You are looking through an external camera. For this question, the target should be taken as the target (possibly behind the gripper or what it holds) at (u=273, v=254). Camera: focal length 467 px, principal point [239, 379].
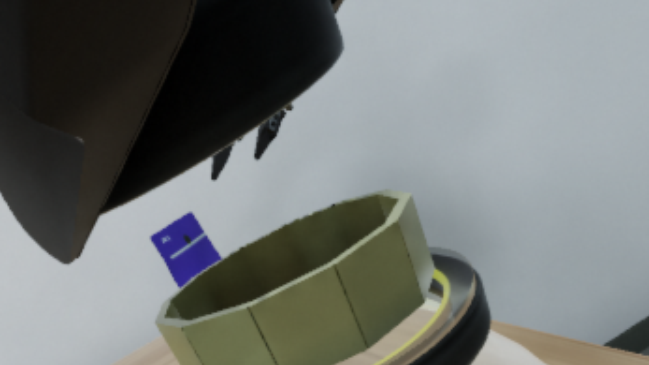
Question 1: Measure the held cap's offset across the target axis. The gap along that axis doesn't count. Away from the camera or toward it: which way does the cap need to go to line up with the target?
toward

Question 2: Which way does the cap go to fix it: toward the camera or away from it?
Toward the camera, 4.6 mm.

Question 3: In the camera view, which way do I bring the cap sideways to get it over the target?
To the right

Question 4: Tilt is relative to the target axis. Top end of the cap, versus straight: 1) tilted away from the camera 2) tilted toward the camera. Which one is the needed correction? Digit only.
1

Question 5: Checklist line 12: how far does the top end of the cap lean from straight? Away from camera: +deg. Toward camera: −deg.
-11°
